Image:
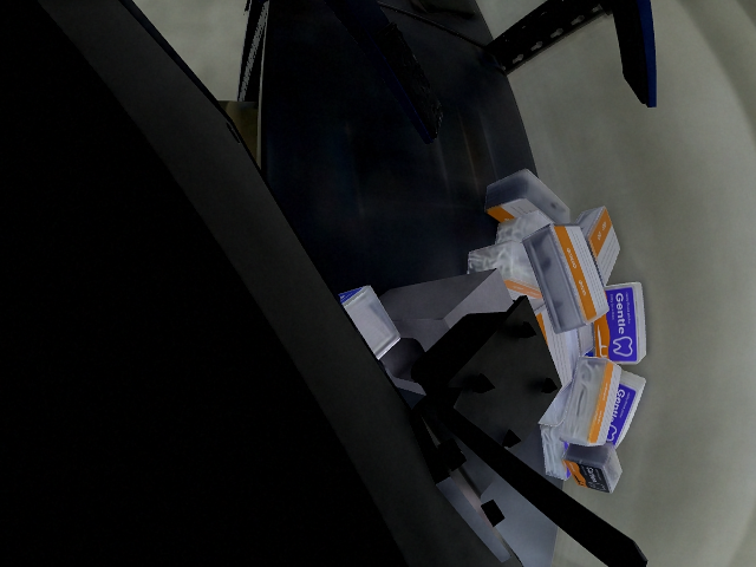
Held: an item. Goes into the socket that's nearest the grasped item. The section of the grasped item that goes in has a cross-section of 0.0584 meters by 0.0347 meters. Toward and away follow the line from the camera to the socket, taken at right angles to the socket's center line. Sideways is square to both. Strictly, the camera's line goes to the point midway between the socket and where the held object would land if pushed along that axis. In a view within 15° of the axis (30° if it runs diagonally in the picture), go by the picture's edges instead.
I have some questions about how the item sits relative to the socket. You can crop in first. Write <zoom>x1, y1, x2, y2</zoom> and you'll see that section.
<zoom>270, 100, 590, 420</zoom>
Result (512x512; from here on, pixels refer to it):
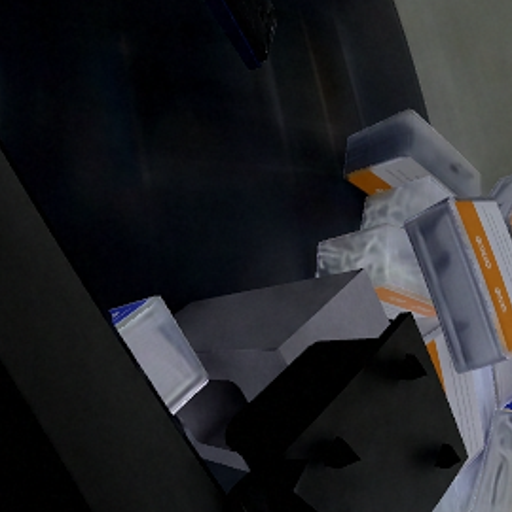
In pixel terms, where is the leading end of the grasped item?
(147, 341)
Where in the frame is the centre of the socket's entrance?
(213, 416)
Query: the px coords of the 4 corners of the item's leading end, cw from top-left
(94, 313), (162, 292), (212, 375), (136, 378)
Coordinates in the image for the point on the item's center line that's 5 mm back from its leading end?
(138, 349)
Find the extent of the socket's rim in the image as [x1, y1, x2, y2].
[154, 375, 284, 463]
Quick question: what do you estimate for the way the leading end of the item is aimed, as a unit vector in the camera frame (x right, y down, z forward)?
[0.67, -0.51, 0.54]
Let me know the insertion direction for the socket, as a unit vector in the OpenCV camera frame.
[0.73, -0.51, 0.46]
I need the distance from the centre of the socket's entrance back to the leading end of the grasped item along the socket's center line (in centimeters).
0.5 cm
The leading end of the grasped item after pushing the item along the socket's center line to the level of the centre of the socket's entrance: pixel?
(157, 334)
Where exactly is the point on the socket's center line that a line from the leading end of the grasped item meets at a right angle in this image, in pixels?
(204, 424)
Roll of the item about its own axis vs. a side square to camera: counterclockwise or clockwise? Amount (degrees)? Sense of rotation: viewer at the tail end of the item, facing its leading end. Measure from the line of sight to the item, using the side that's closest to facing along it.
clockwise, 14.4°
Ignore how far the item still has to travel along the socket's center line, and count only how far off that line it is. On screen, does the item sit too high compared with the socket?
Yes
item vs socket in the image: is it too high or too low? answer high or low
high
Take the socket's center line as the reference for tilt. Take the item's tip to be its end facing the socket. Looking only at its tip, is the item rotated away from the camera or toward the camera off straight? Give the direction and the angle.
Away from the camera, 4.9°
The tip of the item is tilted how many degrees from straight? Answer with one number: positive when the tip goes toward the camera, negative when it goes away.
-4.9°
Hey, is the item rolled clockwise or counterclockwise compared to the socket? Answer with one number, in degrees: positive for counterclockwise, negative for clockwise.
-0.1
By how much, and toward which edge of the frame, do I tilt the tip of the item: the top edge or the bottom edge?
2.7° toward the bottom edge
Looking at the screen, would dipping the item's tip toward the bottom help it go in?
Yes
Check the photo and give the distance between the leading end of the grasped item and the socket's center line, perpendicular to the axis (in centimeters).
3.9 cm
